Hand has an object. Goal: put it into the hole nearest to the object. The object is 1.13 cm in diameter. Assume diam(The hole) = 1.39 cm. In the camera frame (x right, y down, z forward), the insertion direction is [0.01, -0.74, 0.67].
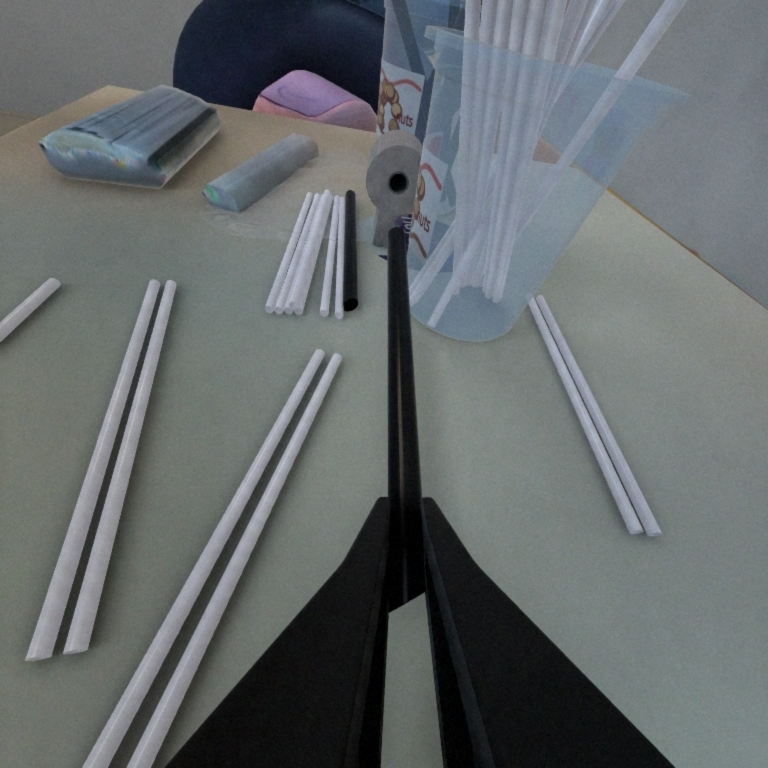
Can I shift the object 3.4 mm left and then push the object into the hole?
Not yet. That move goes the wrong way. Tilt the object's rear end 2° to the near side, pivoting on its leading end. Move the object 3.4 mm right. Then slide it straight in.
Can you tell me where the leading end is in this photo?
(396, 235)
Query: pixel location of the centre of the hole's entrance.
(398, 183)
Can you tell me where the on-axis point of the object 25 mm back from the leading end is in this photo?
(396, 256)
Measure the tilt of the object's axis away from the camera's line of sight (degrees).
27
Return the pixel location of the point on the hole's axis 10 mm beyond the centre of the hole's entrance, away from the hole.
(398, 187)
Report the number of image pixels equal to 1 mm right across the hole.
1.2
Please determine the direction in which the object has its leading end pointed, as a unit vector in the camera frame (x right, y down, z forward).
[0.01, -0.77, 0.64]
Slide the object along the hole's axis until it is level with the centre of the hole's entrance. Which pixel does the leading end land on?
(394, 183)
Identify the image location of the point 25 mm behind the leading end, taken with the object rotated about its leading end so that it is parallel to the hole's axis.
(397, 255)
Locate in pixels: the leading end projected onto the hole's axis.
(401, 235)
